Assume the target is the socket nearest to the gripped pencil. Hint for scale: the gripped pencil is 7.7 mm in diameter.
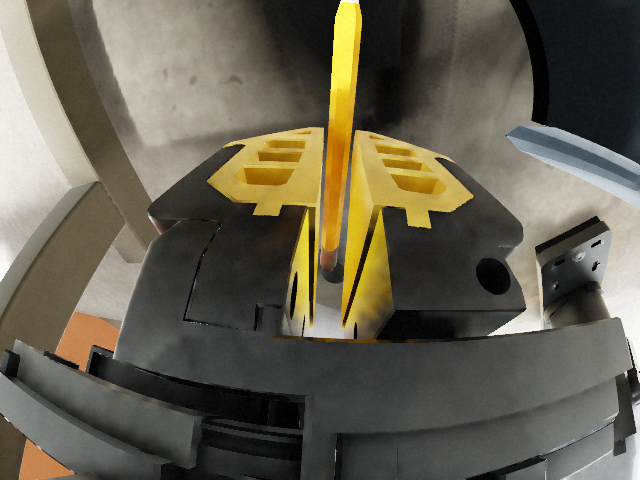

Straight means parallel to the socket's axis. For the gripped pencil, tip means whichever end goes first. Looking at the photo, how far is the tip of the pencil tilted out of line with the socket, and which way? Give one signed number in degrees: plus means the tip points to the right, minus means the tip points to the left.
3.6°

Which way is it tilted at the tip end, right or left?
right

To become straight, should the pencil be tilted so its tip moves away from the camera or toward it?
It should be tilted so its tip moves away from the camera.

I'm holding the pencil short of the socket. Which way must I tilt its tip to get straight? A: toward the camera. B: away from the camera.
B

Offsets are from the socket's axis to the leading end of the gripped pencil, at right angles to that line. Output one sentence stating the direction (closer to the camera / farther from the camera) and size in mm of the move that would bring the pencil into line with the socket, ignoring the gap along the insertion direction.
Move it 1 mm closer to the camera.

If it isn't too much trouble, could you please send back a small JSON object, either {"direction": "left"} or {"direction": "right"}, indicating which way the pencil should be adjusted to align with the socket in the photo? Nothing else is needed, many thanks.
{"direction": "right"}
